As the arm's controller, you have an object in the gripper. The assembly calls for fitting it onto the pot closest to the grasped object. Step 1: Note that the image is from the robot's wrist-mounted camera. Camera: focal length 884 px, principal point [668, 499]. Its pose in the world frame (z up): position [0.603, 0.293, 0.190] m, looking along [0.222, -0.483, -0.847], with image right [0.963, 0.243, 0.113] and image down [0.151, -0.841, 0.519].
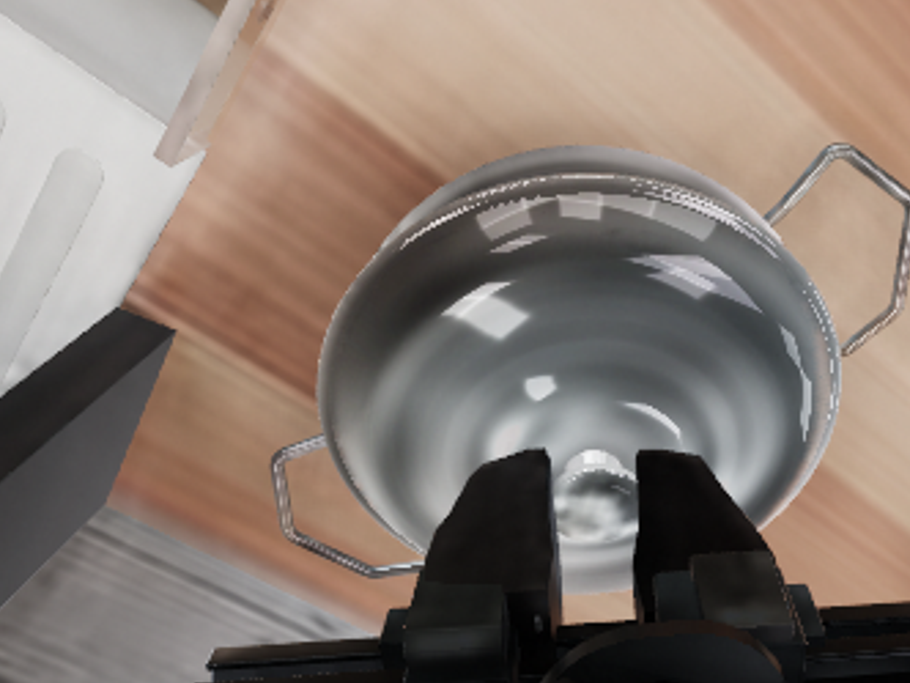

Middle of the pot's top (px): [591, 401]
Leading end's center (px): [589, 421]
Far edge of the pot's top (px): [608, 593]
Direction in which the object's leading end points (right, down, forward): [-0.13, -0.69, 0.71]
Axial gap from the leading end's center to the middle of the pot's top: 17 mm
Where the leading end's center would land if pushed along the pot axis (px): [586, 383]
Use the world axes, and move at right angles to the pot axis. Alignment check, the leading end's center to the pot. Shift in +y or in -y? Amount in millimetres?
-y, 3 mm
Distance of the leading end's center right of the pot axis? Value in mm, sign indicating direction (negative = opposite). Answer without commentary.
-1
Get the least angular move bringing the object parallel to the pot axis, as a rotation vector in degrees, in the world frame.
[-12, -4, 0]
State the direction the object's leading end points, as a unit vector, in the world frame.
[-0.07, 0.21, -0.98]
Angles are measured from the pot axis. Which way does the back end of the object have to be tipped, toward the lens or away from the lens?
Toward the lens
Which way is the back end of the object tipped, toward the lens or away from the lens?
Away from the lens
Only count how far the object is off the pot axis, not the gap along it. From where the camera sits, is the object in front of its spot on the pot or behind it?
in front
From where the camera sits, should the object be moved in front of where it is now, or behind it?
behind
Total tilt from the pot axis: 12.6°
